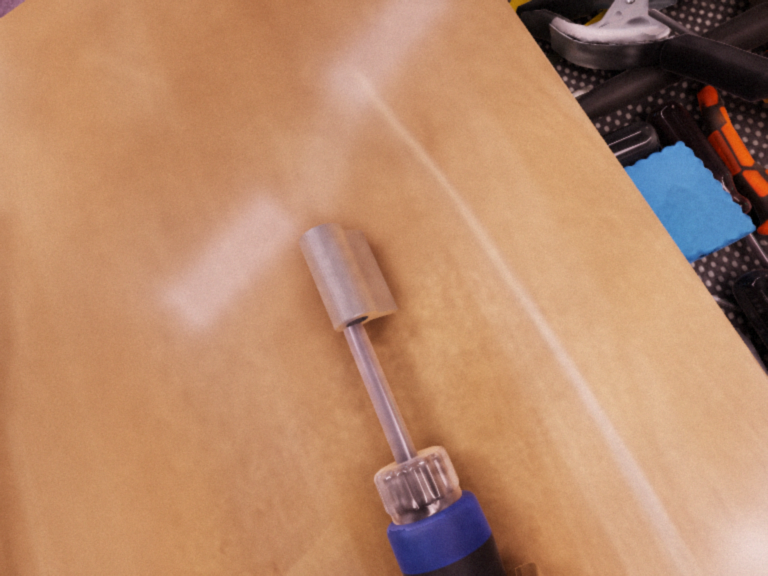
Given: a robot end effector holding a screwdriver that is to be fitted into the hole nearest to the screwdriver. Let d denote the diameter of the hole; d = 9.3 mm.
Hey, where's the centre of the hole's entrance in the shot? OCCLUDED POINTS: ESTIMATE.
(357, 321)
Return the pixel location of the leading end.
(352, 327)
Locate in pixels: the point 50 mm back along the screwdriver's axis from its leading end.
(406, 455)
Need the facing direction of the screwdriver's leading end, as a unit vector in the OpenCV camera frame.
[-0.40, -0.88, 0.25]
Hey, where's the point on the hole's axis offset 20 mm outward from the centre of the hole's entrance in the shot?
(378, 370)
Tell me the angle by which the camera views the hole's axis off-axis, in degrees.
78.0 degrees
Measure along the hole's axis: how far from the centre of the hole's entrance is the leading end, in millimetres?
1 mm
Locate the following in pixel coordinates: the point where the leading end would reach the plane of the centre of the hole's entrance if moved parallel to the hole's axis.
(351, 324)
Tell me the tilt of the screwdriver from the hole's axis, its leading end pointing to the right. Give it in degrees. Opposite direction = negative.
0.4
